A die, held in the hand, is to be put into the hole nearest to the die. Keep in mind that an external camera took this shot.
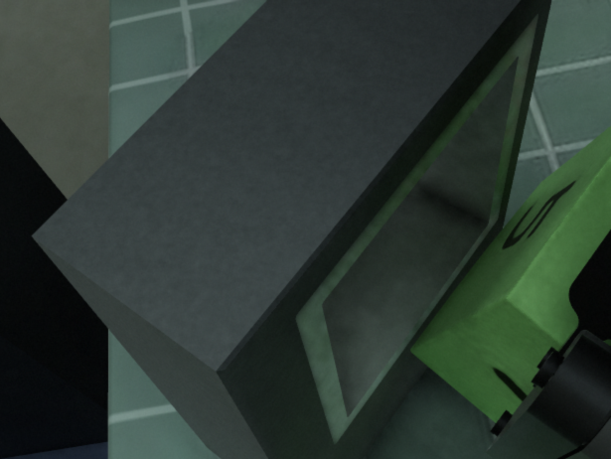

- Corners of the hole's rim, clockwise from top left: (519, 53), (488, 225), (346, 419), (321, 303)
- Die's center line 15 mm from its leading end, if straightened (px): (579, 252)
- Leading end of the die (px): (525, 223)

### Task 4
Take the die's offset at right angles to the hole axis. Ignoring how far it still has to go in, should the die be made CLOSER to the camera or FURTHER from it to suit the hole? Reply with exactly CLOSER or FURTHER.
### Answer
CLOSER

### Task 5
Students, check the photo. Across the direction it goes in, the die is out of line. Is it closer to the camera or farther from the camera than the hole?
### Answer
Farther
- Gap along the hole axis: 14.7 mm
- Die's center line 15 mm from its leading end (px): (571, 261)

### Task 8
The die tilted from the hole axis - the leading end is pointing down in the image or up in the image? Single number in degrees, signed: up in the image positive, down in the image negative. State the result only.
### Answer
11
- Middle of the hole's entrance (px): (424, 254)

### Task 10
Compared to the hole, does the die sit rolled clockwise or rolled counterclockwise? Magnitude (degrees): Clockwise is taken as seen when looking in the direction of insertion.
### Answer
Counterclockwise, 1 degree

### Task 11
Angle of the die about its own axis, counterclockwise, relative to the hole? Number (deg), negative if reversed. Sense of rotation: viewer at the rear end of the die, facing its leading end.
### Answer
1

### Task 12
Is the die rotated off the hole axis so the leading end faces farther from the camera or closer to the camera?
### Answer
Closer

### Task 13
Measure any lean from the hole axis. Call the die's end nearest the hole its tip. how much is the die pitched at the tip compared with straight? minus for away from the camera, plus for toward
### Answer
+16°
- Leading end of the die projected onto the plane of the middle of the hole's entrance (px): (474, 197)
